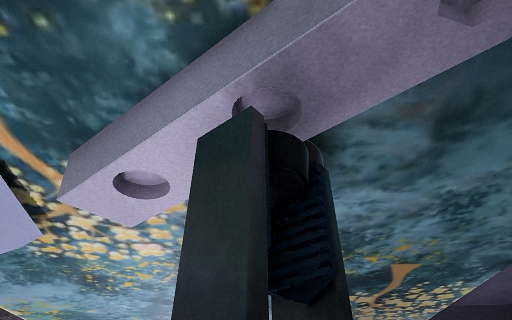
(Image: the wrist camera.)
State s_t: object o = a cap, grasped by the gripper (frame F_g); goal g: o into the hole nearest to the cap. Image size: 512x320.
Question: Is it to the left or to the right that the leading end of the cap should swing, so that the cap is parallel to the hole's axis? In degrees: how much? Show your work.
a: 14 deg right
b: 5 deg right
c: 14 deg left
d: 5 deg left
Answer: Leading end at (269, 153)
10 mm back along its center line: (268, 178)
If it were straight, that would be at (271, 178)
The difference has a component of 2.7 px to the left
At about 3.09 px/mm, that's 2.7 / 3.09 = 0.9 mm
Its rear end leans asin(0.9 / 10) = 5° that way, so its leading end points to the right
Answer: d

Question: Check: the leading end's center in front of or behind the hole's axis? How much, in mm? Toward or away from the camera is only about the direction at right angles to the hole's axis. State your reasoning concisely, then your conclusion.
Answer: Leading end at (269, 153), hole at (267, 113)
Gap along the axis ≈ 20.1 mm
Pushed straight in, it lands at (267, 109)
Its miss has a component of 3.7 px toward the viewer
Scale that way ≈ 1.82 px/mm
Offset = 3.7 / 1.82 = 2.0 mm
Answer: In front, 2.0 mm

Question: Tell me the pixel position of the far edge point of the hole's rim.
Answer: (268, 135)

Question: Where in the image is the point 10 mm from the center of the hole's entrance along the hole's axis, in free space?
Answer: (268, 134)

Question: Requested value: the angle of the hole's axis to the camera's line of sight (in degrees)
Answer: 48 deg

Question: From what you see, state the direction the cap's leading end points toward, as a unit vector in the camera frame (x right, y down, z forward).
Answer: [0.06, -0.82, 0.58]

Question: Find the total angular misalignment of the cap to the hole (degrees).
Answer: 5 deg
